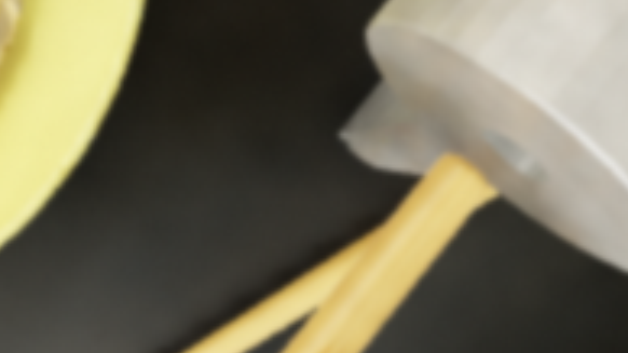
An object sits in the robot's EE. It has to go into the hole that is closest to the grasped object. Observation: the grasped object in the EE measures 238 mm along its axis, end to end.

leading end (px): (469, 167)
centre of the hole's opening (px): (515, 156)
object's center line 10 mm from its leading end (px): (417, 231)
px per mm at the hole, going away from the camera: 1.9
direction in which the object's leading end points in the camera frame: [0.62, -0.78, 0.01]
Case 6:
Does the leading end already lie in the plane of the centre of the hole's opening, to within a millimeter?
no
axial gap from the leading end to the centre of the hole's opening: 5.6 mm
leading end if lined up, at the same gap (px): (487, 191)
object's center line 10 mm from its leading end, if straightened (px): (417, 231)
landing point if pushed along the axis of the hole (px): (498, 131)
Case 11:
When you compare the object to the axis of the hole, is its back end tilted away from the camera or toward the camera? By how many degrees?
1° toward
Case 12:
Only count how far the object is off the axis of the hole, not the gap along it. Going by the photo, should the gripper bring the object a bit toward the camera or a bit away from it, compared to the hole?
A bit away from the camera, 4.1 mm.
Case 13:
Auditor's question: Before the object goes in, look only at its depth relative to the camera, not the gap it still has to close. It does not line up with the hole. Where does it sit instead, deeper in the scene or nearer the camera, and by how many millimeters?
Nearer the camera, 4.1 mm
